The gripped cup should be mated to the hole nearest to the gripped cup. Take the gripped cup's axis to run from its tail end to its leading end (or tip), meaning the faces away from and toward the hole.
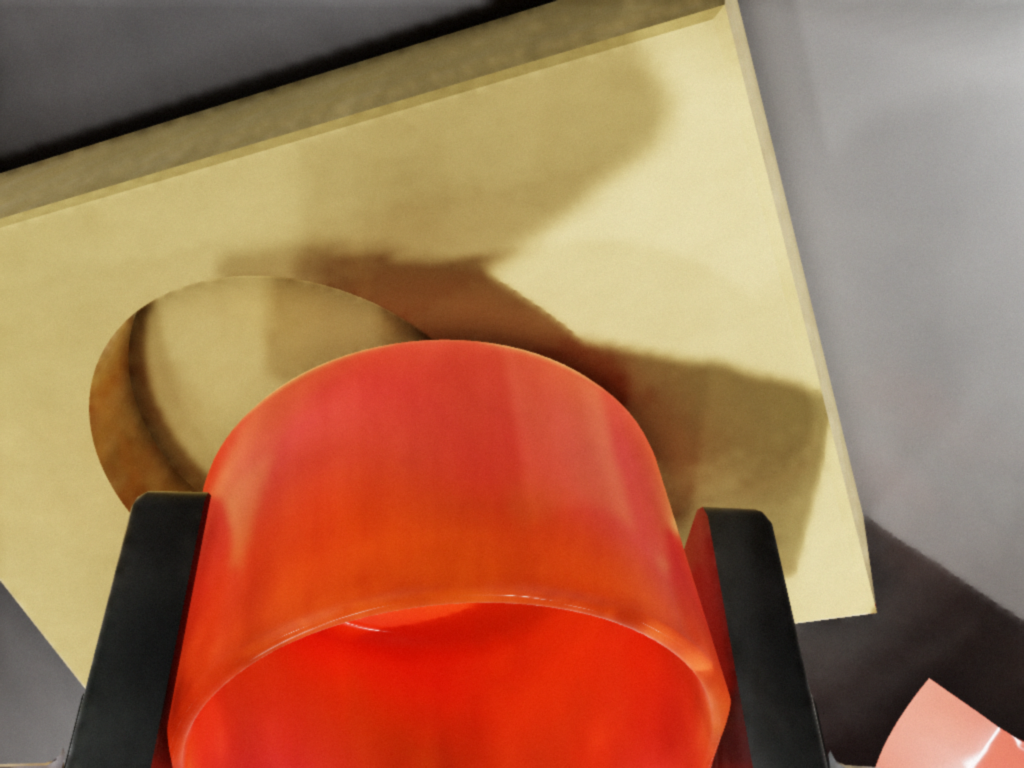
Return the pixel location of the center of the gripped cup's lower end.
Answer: (433,498)

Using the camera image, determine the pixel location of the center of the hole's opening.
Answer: (299,463)

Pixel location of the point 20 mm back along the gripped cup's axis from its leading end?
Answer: (444,644)

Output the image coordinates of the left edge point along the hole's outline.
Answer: (90,386)

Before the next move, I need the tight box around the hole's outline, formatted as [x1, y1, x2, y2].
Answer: [89, 275, 512, 616]

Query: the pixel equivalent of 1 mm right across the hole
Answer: 8.3

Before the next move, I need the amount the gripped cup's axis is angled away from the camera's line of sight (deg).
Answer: 47

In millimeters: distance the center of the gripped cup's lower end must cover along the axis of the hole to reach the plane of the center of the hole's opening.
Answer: 6.6 mm

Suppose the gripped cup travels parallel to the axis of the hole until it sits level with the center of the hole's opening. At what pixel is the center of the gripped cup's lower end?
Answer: (444,462)

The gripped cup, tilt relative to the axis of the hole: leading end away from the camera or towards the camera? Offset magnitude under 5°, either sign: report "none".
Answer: none

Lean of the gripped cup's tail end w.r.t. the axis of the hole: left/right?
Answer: right

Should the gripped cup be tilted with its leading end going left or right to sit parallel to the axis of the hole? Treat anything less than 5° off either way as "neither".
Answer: right

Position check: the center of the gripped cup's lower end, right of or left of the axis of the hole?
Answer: right

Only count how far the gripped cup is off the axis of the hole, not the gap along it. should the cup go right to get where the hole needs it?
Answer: no

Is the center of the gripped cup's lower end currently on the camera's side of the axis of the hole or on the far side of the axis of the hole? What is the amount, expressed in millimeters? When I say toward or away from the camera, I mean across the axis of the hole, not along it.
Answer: 8.4 mm to the camera's side

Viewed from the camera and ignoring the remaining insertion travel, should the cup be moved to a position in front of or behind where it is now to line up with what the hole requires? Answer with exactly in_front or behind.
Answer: behind
